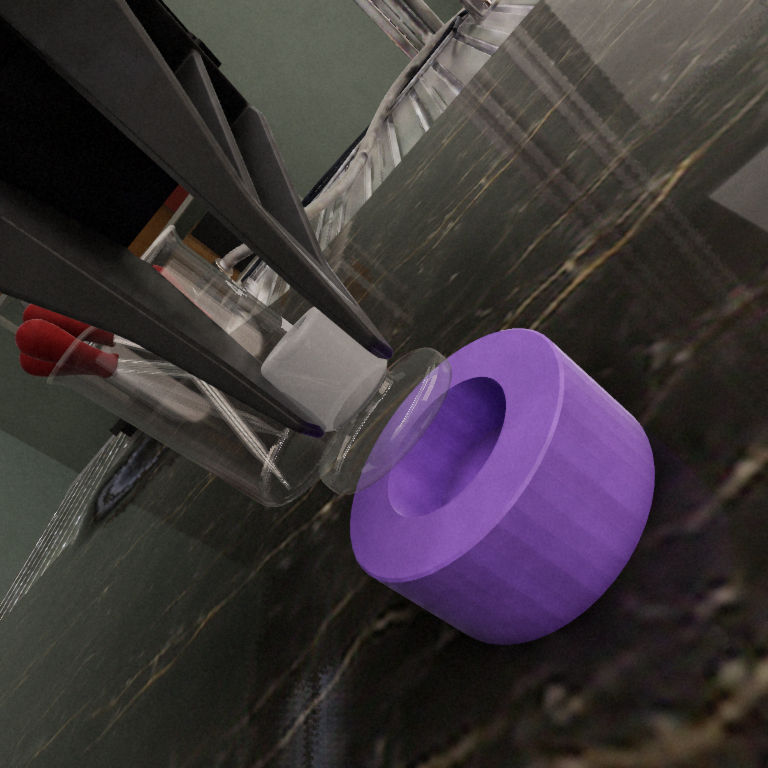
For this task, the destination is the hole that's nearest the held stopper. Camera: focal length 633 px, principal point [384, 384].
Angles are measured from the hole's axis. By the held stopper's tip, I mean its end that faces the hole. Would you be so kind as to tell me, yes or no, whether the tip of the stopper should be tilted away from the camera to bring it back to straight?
Yes
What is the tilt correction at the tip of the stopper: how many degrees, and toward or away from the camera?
7° away from the camera
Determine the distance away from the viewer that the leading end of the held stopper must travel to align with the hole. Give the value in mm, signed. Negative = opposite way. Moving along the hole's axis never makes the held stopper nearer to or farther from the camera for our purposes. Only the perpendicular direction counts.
4
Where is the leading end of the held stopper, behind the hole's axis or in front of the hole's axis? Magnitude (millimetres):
in front, 4 mm
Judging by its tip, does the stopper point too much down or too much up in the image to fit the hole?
down
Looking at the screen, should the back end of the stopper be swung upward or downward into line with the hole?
downward
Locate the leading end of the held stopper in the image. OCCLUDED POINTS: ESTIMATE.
[393, 427]
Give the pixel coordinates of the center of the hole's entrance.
[443, 444]
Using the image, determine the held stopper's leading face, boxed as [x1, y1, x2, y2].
[337, 362, 455, 497]
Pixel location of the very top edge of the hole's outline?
[491, 378]
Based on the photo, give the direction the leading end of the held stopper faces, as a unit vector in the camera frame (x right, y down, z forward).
[0.73, 0.63, 0.25]
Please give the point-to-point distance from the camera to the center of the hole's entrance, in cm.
15.1 cm
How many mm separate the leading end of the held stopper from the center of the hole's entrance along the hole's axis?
15 mm
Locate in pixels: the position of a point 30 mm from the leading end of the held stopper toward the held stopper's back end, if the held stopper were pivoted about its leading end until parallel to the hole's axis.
[285, 348]
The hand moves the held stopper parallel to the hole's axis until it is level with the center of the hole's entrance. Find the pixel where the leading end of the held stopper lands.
[440, 462]
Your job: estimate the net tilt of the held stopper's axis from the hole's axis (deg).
8 deg
